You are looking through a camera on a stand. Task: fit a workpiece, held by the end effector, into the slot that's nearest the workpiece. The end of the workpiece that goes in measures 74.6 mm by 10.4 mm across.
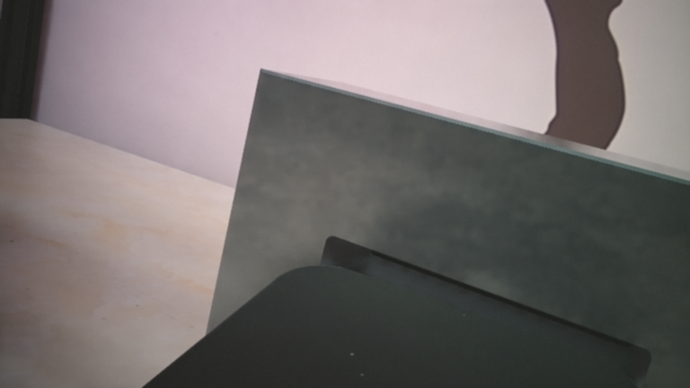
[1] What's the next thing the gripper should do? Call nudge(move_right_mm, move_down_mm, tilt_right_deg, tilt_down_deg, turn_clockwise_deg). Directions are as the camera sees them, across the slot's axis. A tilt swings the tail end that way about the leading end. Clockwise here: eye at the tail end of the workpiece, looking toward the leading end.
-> nudge(-0.3, 0.4, 2, -13, 2)
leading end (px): [456, 324]
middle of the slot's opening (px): [467, 311]
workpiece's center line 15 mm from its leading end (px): [433, 363]
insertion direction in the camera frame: [0.41, -0.09, 0.91]
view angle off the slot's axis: 20°
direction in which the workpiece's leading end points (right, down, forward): [0.43, -0.31, 0.84]
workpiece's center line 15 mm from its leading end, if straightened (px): [436, 347]
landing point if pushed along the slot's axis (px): [468, 310]
